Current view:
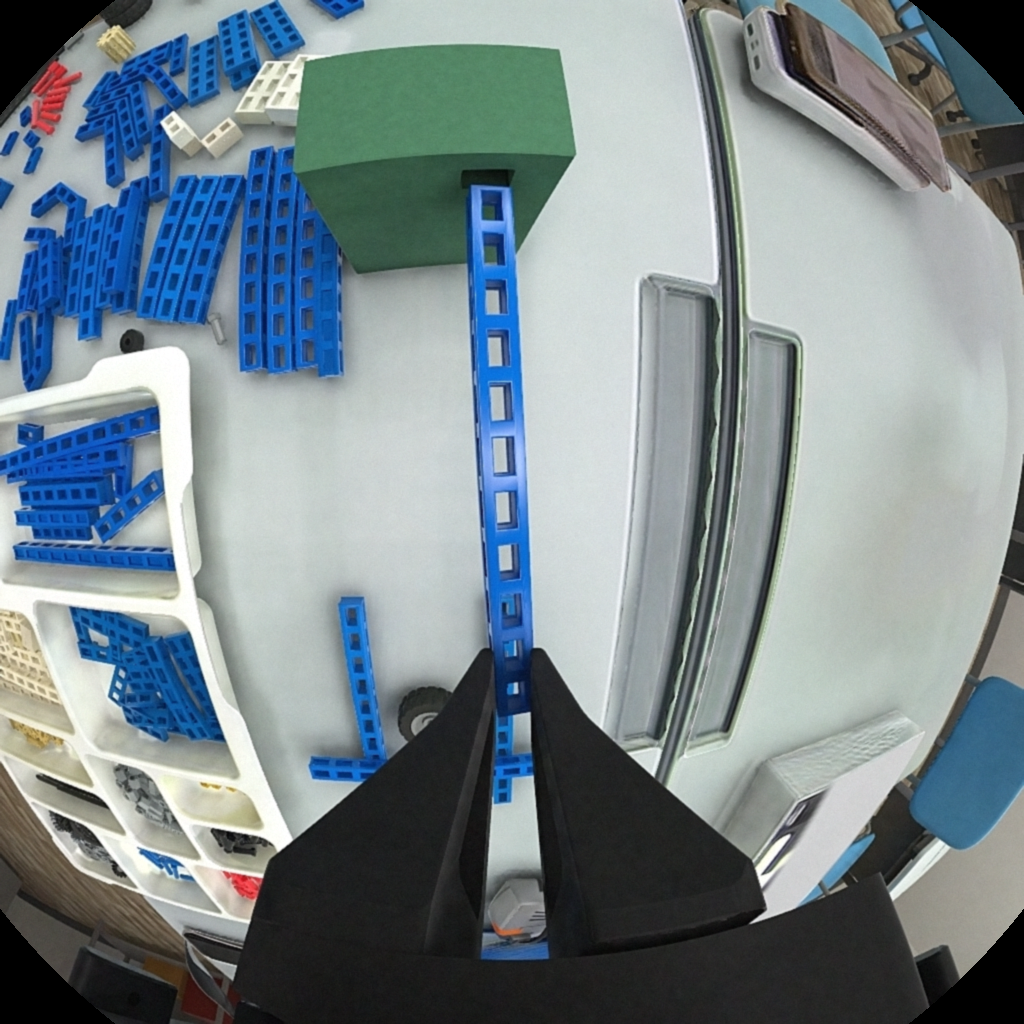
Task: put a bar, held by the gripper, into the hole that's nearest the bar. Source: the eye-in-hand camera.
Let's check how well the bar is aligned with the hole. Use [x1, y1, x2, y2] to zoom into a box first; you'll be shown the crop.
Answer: [410, 130, 630, 350]
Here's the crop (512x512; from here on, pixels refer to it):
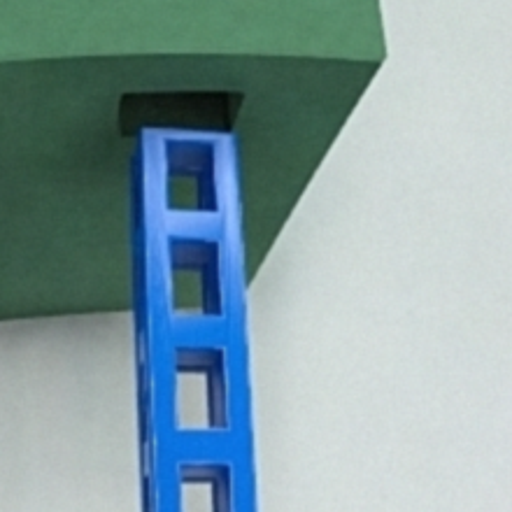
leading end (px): [181, 146]
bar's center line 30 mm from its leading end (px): [193, 408]
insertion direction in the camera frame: [-0.07, -0.96, -0.25]
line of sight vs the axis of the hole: 62°
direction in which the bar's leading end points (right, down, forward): [-0.05, -0.98, -0.17]
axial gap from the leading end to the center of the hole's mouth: 2.7 mm
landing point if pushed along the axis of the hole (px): [180, 124]
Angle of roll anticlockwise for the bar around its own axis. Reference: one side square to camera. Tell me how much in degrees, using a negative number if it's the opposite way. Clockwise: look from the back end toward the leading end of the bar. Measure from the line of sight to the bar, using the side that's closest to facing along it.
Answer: -12
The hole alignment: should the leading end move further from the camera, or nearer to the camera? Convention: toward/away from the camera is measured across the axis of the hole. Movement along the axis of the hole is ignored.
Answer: nearer
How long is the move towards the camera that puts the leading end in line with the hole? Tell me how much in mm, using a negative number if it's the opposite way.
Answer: 2.4
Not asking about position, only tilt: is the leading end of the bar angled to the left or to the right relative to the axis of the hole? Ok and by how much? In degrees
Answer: right, 1°
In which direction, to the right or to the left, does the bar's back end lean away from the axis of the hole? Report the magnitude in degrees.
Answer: left, 1°
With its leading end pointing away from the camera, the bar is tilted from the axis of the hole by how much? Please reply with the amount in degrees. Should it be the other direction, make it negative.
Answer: 5
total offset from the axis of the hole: 2.4 mm
